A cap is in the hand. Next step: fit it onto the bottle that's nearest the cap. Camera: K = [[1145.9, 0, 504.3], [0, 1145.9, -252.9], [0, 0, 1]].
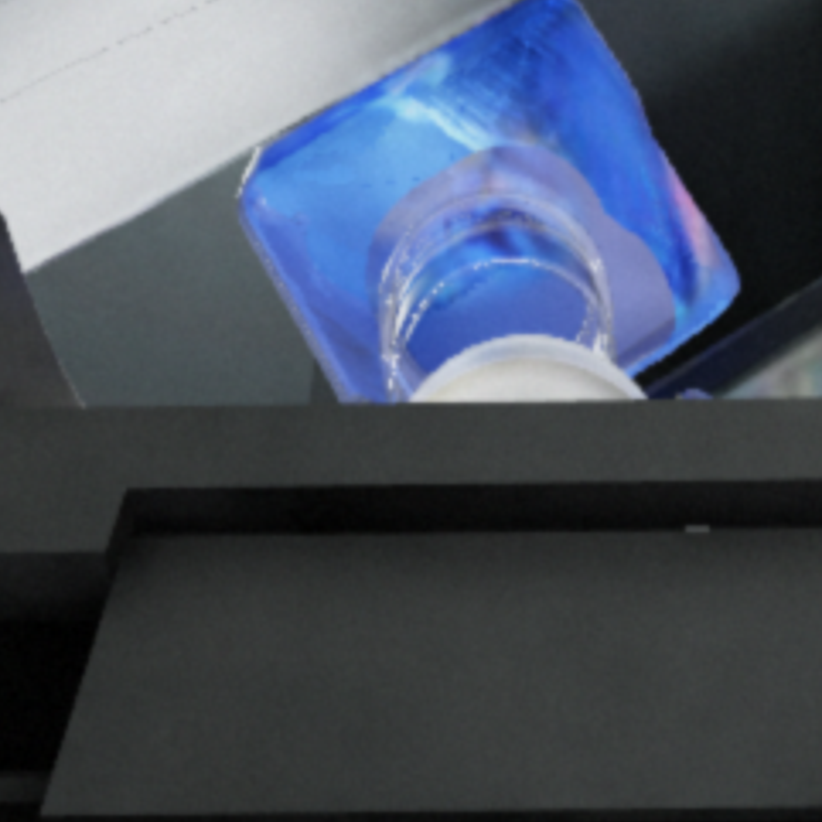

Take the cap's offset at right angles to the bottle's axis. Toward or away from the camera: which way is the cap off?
Away from the camera

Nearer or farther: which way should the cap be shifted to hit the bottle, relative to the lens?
Nearer

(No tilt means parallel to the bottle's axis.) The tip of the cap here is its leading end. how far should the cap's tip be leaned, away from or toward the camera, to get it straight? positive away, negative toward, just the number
-19°

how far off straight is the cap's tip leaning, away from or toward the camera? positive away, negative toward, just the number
+19°
